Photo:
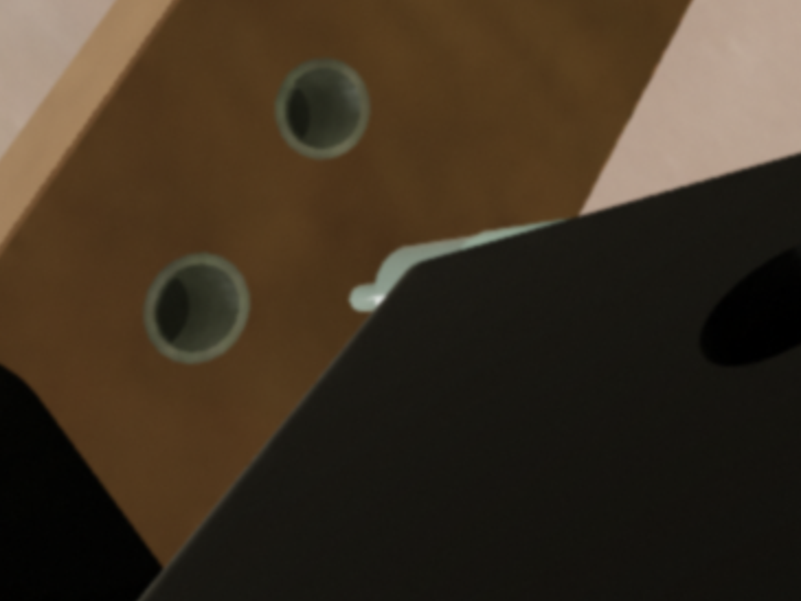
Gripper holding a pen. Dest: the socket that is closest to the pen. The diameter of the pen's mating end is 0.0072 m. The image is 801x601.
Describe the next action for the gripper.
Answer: Swing the pen's back end 3° toward the bottom of the picture and 9° nearer to the camera, pivoting on its leading end. Shift the pen 3 mm further from the camera. Then guide it straight in.
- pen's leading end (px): (355, 299)
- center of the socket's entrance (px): (197, 307)
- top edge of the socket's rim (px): (200, 263)
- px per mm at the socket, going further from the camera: 10.5
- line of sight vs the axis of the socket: 25°
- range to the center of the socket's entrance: 21.8 cm
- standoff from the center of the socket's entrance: 35 mm
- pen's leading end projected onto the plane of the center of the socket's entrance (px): (168, 307)
